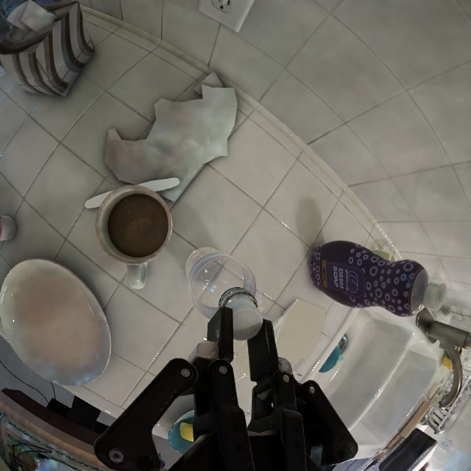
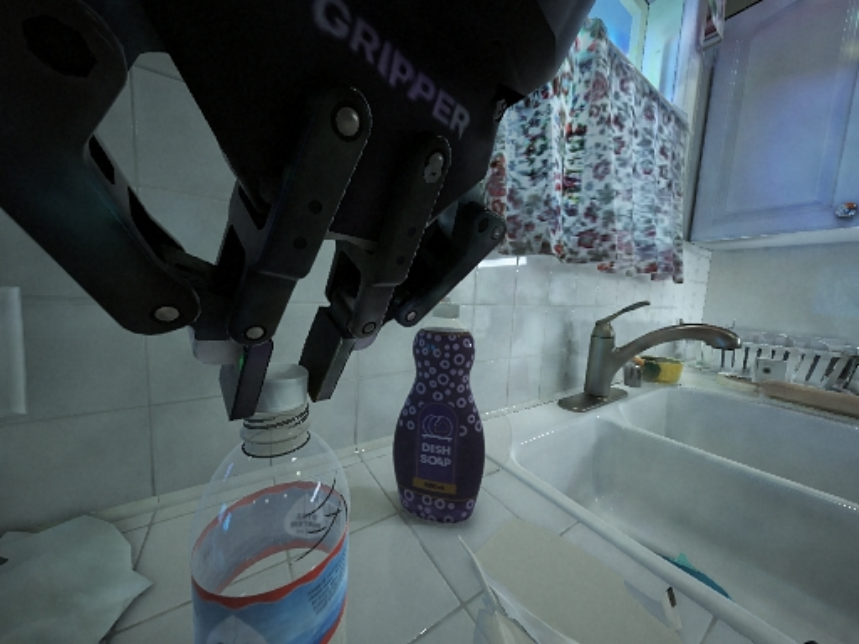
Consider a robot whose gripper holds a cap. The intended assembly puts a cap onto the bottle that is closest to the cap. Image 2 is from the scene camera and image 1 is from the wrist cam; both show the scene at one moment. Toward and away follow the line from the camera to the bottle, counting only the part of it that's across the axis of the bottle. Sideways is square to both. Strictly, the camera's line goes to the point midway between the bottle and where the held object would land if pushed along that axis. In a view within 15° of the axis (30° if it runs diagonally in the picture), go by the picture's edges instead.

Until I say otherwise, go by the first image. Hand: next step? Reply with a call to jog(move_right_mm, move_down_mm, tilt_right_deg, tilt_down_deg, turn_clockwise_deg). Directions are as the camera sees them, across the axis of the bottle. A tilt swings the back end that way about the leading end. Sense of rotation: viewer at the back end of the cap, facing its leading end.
jog(3.3, -1.7, -1, -5, 0)
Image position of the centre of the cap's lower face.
(238, 315)
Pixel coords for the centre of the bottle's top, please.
(242, 311)
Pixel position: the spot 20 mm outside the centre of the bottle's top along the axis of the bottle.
(251, 322)
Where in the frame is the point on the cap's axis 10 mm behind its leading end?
(243, 322)
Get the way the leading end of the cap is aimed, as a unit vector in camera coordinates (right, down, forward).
[-0.27, -0.11, 0.96]
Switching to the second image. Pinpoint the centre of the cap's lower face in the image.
(273, 399)
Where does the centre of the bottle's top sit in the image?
(277, 403)
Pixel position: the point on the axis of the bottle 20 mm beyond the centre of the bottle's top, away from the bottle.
(276, 357)
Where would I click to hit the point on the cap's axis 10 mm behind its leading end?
(275, 376)
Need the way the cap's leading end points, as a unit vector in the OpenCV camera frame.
[-0.13, 0.98, 0.11]
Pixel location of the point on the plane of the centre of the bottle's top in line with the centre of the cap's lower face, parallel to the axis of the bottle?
(273, 406)
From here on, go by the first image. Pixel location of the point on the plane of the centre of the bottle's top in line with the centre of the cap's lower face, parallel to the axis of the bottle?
(237, 314)
